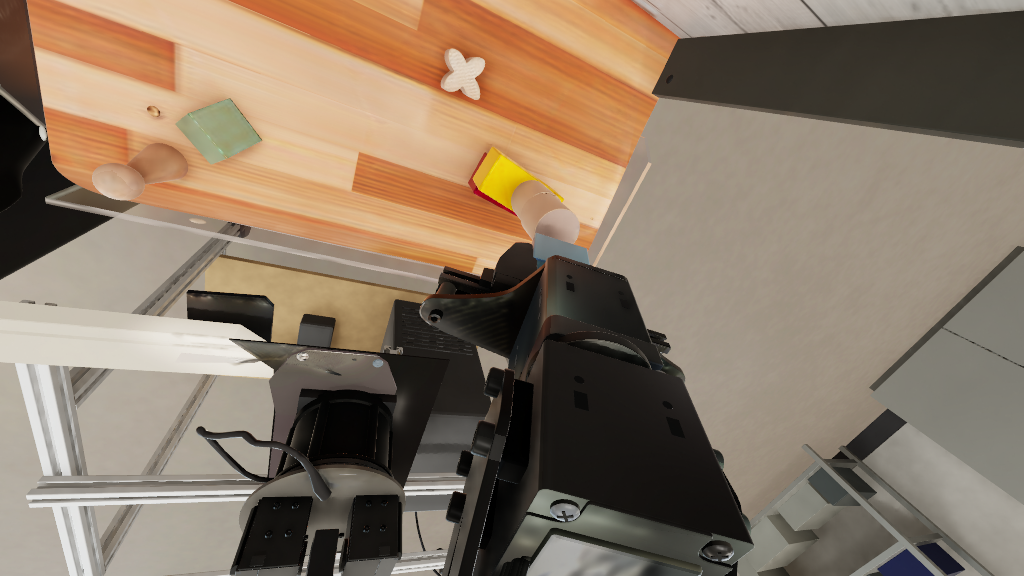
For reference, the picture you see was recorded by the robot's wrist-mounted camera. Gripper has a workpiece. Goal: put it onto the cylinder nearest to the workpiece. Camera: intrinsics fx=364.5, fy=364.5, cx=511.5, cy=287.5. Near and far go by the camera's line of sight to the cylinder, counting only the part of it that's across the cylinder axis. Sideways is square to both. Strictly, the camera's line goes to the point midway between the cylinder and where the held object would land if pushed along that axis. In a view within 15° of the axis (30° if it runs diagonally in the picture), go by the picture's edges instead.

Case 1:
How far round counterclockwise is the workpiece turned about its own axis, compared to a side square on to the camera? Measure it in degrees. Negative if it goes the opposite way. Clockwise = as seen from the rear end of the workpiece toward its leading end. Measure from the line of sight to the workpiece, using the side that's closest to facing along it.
-19
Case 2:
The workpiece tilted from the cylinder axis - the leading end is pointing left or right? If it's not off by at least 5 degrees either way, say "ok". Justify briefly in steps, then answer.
Leading end at [552, 263]
10 mm back along its center line: [551, 272]
If it were straight, that would be at [558, 272]
The difference has a component of 5.3 px left
At about 1.91 px/mm, that's 5.3 / 1.91 = 2.8 mm
Its rear end leans asin(2.8 / 10) = 16° that way, so its leading end points right
So: right
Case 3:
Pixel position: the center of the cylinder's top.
[557, 232]
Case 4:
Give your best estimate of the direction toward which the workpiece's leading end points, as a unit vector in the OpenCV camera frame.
[0.10, -0.53, 0.84]
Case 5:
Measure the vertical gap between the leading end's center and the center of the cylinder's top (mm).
22.1 mm
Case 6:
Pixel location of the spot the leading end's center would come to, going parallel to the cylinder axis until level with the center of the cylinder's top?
[539, 246]
